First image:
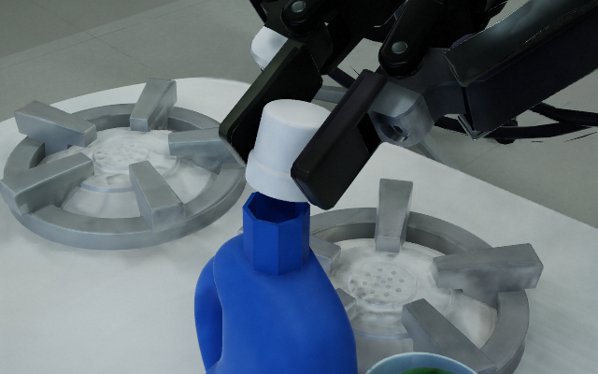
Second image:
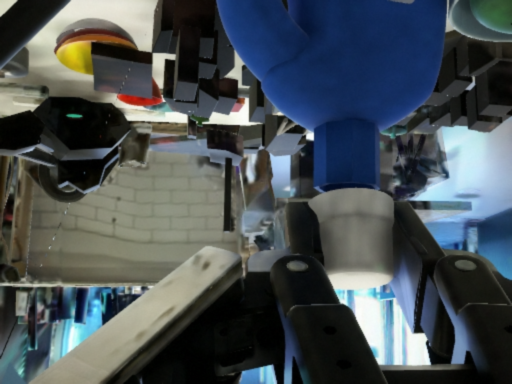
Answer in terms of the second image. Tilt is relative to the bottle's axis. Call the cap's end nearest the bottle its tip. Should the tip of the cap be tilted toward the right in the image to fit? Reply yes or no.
yes
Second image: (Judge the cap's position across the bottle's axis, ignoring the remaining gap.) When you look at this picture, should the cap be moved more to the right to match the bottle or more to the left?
left
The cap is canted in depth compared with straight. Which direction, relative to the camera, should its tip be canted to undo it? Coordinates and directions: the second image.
Toward the camera
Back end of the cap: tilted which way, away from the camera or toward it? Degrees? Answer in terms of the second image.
Toward the camera, 13°
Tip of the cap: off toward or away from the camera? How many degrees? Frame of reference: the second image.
Away, 13°
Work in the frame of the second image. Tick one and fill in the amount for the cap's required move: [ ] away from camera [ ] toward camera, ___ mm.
Away from camera, 4.7 mm
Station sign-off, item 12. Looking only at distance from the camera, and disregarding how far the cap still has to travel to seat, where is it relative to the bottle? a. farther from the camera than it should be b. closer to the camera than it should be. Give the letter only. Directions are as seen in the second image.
b
